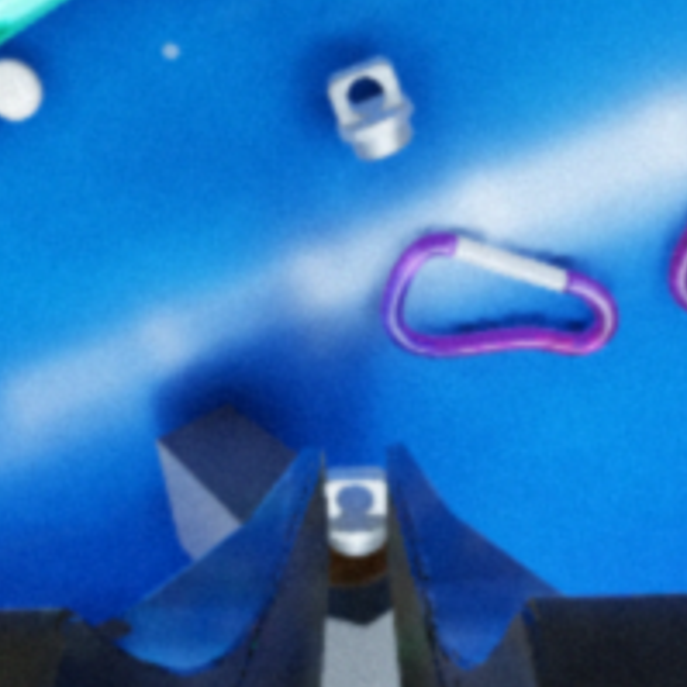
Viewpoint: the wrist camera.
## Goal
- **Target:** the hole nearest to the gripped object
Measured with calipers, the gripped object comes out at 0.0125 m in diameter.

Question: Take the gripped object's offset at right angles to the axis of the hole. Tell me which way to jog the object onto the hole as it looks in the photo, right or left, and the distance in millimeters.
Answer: Left, 1.7 millimeters
